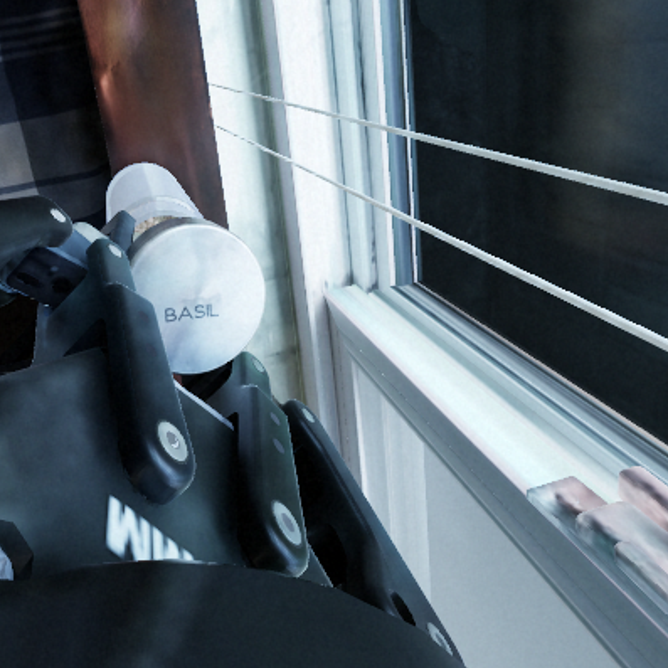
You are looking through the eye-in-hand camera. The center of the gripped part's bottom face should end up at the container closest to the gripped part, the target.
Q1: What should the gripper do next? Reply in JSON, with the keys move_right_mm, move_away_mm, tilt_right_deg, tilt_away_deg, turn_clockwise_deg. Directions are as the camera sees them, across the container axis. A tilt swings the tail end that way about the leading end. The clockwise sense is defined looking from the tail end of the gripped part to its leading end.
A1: {"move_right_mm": -3.1, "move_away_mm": 3.2, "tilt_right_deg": -7, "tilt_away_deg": 8, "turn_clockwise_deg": 0}
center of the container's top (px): (164, 257)
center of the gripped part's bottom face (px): (183, 286)
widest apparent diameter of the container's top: 100 px
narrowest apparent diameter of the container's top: 91 px
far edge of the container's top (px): (179, 300)
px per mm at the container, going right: 2.6
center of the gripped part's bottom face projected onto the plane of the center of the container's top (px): (168, 247)
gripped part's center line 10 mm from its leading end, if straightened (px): (189, 302)
